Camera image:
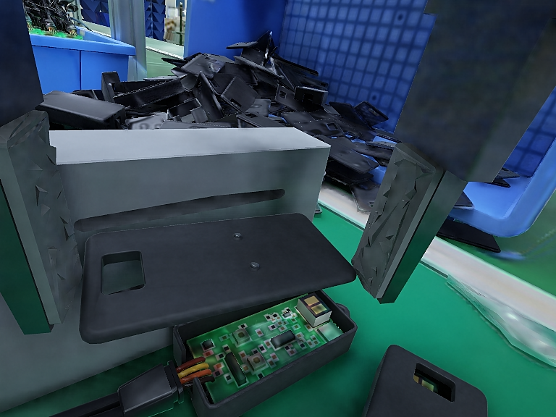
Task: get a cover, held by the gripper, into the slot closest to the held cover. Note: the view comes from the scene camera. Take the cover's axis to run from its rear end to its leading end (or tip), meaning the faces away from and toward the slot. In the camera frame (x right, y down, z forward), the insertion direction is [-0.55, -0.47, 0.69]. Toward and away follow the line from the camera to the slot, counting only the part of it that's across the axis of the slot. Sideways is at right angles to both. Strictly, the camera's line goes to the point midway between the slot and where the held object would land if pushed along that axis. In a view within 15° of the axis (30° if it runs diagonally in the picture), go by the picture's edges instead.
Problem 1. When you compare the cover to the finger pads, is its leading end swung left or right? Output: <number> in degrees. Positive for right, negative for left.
-12
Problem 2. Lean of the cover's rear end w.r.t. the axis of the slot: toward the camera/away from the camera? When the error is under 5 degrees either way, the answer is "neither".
neither
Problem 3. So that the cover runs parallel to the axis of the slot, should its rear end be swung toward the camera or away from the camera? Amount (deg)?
3 degrees away
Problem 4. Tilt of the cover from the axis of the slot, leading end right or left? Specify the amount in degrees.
8 degrees right
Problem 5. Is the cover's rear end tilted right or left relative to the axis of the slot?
left
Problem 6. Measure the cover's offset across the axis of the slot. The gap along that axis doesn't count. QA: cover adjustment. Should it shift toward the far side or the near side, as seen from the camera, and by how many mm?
Near side, 3 mm
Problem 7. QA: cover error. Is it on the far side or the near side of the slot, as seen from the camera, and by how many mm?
Far side, 3 mm
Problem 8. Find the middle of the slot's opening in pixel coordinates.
(199, 205)
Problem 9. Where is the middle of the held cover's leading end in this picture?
(211, 221)
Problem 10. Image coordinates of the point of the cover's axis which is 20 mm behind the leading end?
(230, 262)
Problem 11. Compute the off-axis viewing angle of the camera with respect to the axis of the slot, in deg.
36
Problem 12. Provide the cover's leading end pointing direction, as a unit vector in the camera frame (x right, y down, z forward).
[-0.43, -0.51, 0.75]
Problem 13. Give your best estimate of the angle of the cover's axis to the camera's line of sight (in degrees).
37
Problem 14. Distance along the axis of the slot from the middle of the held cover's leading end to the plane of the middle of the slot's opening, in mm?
7 mm
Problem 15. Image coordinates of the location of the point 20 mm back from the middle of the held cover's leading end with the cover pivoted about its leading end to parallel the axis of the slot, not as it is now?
(240, 258)
